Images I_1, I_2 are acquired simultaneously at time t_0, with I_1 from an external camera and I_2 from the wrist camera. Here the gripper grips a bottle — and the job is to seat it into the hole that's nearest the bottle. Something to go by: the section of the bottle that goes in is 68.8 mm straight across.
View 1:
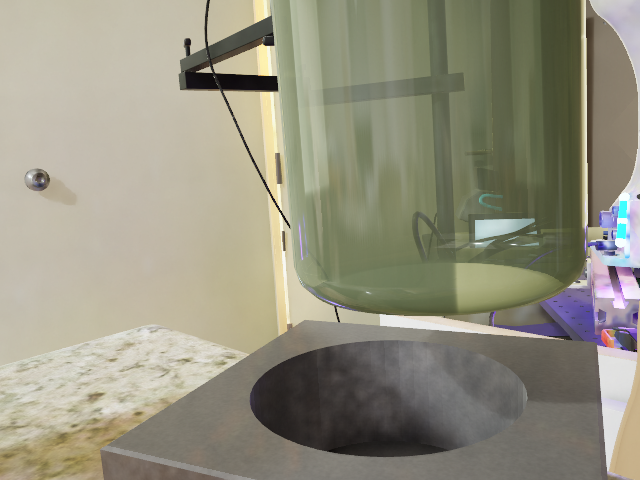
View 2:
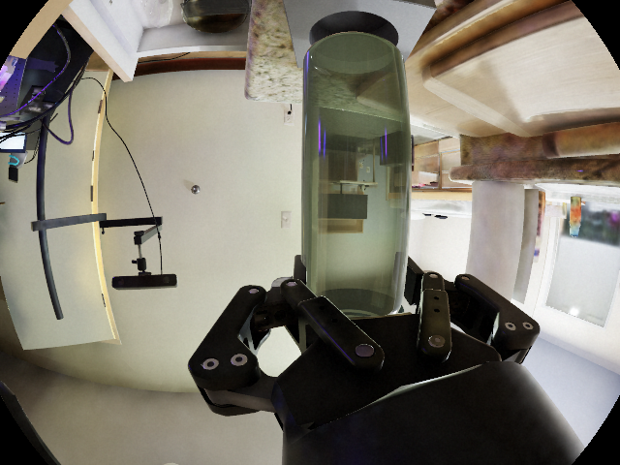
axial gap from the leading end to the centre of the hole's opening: 26.6 mm
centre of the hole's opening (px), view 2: x=353, y=39
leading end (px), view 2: x=353, y=56
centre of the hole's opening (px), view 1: x=384, y=384

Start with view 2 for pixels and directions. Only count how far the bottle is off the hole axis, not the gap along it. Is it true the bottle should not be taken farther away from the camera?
No

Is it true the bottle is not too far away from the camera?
Yes
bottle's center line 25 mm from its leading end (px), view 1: x=429, y=184
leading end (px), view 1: x=434, y=284

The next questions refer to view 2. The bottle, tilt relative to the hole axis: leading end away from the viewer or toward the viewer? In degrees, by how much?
0.9 deg toward

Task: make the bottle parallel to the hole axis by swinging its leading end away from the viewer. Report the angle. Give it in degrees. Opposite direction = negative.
0.9
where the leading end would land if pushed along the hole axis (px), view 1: x=437, y=386
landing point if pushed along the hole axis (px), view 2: x=351, y=29

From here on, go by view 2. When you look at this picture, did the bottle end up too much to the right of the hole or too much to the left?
left

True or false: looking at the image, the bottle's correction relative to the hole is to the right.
True
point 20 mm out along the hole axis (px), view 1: x=380, y=310
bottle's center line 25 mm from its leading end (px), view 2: x=354, y=85
